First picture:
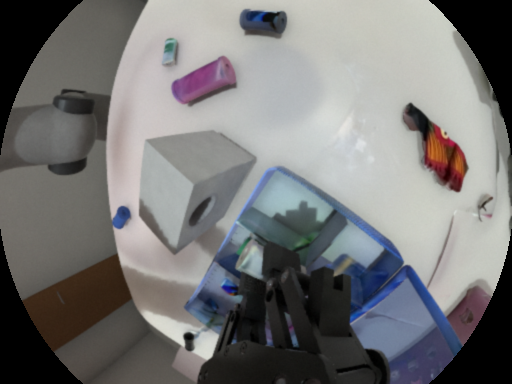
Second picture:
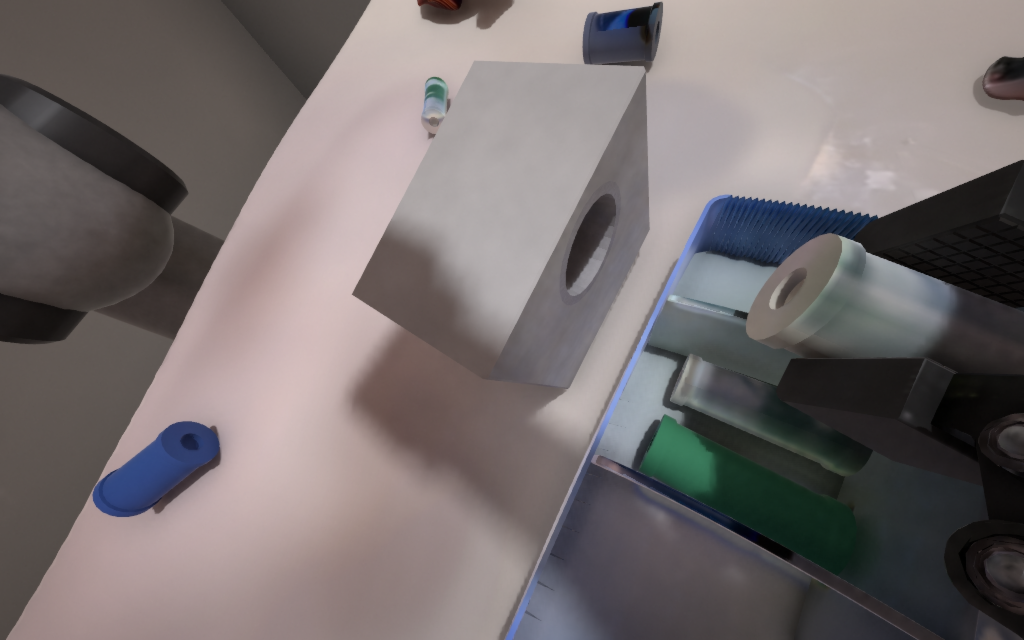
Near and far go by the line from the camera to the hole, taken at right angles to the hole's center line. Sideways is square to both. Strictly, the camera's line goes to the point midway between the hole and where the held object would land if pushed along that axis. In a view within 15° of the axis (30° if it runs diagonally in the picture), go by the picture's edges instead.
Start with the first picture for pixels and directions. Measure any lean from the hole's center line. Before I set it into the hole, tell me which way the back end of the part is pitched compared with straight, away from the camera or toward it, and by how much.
Away from the camera by 11°
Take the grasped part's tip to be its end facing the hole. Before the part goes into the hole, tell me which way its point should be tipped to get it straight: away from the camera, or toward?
Away
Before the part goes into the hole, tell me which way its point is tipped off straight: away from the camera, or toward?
Toward
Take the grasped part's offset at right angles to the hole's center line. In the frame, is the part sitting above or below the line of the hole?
Below
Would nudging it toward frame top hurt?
No
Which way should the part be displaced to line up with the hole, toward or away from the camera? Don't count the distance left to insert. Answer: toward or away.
away
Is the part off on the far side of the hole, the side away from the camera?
No
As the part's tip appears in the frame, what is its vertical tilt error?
Tip tilted down
